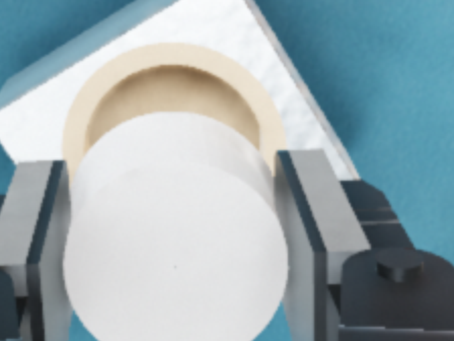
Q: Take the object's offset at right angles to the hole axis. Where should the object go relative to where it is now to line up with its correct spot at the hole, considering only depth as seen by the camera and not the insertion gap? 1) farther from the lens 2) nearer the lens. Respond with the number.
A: 1

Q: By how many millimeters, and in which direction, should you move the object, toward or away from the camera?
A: 2 mm away from the camera

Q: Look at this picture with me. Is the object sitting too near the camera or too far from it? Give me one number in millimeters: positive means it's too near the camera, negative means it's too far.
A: +2 mm
